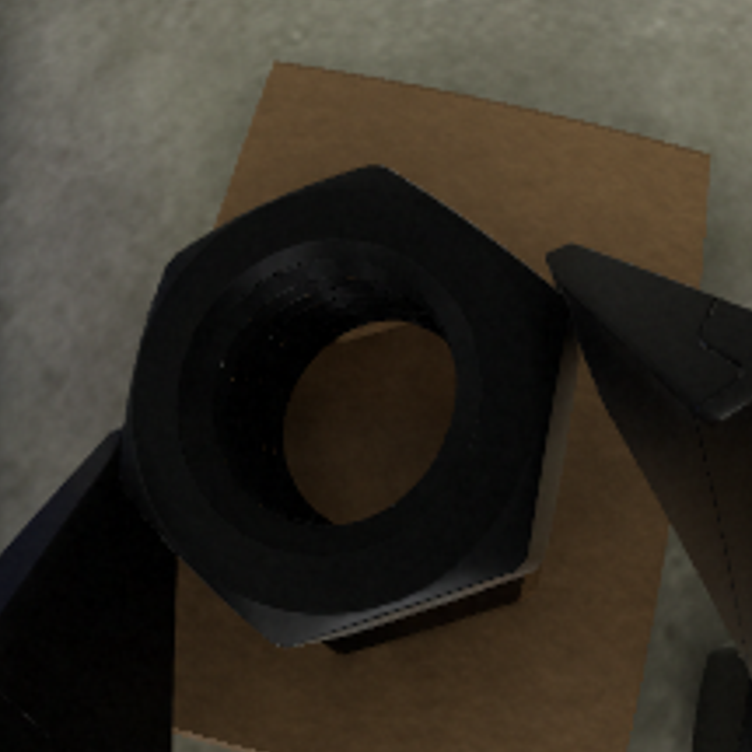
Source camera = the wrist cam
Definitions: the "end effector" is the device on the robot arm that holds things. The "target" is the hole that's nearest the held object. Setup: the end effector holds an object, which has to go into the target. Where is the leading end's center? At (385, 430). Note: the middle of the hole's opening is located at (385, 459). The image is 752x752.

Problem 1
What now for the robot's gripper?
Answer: Tilt the object's back end 16 degrees to the right and 6 degrees toward the top of the picture, pivoting on its leading end. Shift the object 1 mm toward the bottom of the picture. Then guide it straight in.
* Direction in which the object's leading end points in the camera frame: [0.29, 0.15, 0.95]
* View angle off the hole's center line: 14 degrees
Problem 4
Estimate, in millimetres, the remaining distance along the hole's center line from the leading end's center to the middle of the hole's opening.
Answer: Unclear when looking along the axis: probably 2 to 18 mm. A side view would help.
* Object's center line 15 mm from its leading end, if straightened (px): (387, 399)
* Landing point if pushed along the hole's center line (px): (384, 452)
